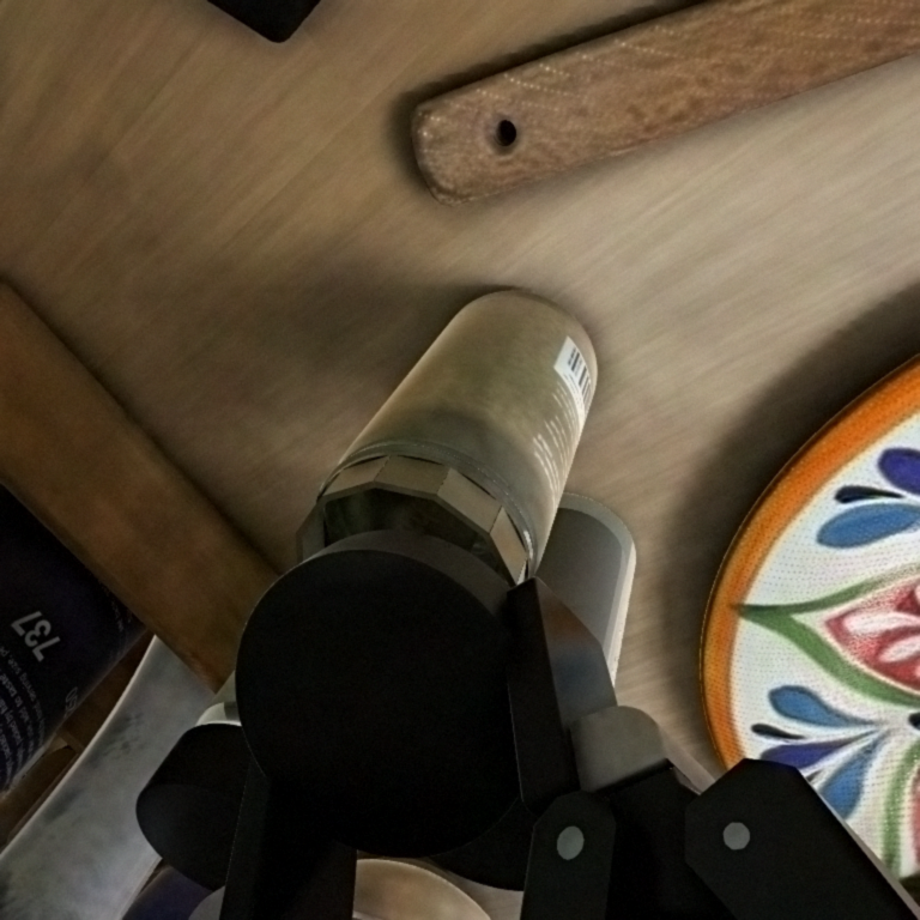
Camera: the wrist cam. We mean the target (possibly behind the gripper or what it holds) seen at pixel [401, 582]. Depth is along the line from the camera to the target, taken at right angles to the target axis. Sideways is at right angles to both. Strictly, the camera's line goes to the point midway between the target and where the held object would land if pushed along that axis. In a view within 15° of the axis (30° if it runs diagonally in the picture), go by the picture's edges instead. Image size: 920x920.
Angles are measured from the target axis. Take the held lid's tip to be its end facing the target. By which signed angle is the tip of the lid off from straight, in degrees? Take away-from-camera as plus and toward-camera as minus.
+19°
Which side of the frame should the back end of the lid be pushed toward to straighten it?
Right
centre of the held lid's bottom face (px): [404, 675]
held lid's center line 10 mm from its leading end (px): [381, 700]
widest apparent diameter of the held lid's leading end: 302 px
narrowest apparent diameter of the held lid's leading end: 261 px
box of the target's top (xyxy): [294, 482, 514, 670]
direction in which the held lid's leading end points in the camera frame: [0.29, -0.15, 0.95]
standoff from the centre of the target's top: 19.1 mm
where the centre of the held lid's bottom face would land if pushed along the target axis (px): [438, 603]
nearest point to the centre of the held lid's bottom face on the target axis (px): [363, 651]
